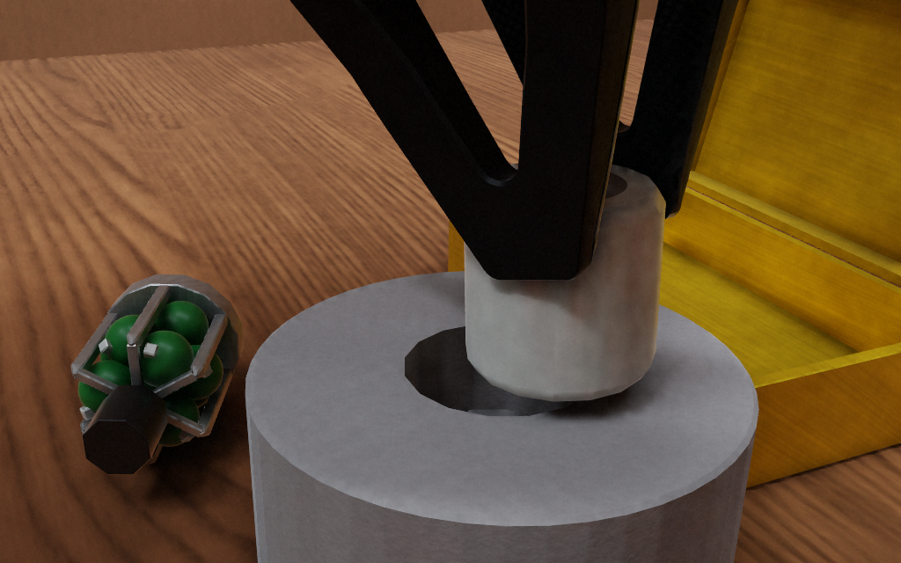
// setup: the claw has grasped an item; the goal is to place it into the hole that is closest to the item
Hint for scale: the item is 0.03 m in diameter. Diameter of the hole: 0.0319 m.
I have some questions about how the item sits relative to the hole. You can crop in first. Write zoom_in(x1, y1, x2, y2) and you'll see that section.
zoom_in(310, 53, 820, 563)
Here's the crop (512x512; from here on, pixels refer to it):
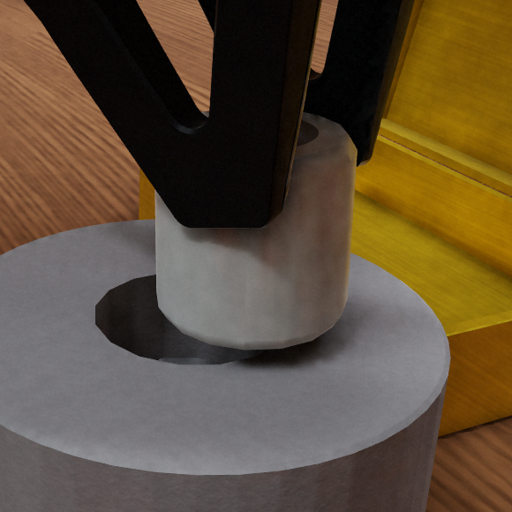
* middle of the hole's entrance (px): (190, 314)
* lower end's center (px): (250, 309)
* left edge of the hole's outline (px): (94, 308)
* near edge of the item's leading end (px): (250, 354)
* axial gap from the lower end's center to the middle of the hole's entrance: 3.5 mm
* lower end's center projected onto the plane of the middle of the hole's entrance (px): (248, 328)

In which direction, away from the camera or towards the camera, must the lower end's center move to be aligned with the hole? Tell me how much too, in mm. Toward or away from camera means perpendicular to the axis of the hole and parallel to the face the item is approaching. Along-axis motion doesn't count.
away, 3.4 mm

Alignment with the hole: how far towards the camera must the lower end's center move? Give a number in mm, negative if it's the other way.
-3.4

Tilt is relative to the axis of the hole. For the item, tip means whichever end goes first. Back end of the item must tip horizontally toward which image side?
Right

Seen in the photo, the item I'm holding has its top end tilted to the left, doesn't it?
Yes

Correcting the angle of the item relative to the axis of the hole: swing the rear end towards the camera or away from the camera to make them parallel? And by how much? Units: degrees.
towards, 1 degree

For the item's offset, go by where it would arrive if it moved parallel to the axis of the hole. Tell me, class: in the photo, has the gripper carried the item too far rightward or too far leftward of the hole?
It has carried it too far rightward.

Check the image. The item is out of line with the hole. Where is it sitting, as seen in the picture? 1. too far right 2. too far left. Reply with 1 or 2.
1
